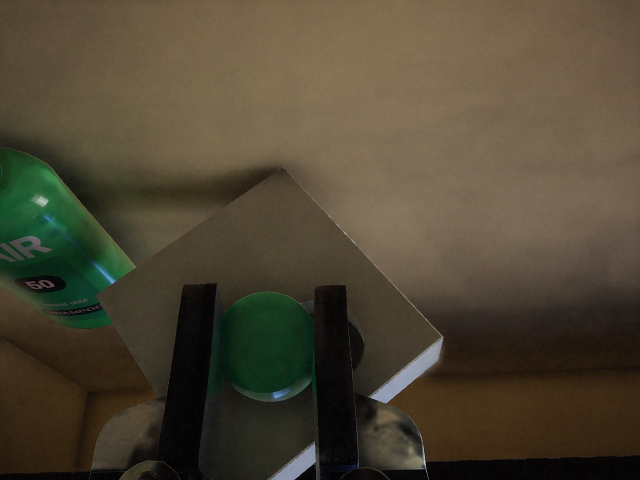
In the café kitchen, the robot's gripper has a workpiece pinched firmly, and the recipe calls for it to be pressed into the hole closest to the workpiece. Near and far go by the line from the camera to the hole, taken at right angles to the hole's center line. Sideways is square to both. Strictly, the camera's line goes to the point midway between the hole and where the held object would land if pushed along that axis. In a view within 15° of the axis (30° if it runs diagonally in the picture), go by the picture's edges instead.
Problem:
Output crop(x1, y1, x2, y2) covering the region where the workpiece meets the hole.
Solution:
crop(100, 160, 420, 480)
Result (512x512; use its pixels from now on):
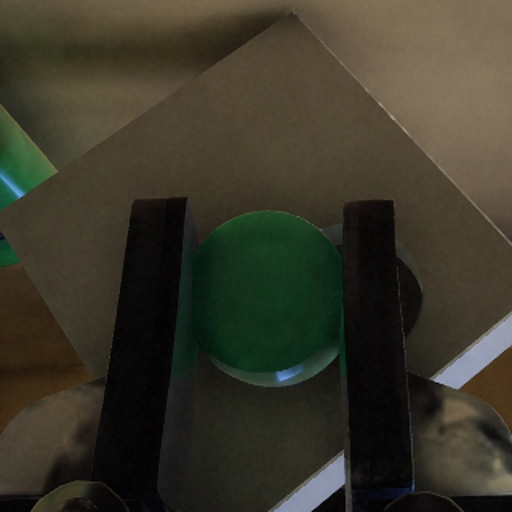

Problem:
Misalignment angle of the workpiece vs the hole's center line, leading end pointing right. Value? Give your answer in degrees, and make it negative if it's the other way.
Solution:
-1

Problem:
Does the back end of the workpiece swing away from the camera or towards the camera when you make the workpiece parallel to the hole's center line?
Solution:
away

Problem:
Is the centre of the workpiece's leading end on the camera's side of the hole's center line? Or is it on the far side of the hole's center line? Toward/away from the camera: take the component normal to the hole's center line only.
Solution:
camera's side

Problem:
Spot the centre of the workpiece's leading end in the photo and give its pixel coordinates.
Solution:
(274, 306)

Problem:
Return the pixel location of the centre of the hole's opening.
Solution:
(347, 292)

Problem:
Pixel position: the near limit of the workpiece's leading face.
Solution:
(306, 380)

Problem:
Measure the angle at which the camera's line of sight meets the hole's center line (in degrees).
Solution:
19 degrees

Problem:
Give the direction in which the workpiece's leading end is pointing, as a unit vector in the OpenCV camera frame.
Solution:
[0.02, 0.35, 0.94]

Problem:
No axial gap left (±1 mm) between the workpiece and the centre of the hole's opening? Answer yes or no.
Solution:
no

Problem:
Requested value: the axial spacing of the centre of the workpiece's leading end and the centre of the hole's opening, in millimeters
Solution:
11.6 mm

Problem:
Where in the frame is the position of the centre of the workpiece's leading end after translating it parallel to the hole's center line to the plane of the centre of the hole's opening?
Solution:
(287, 328)
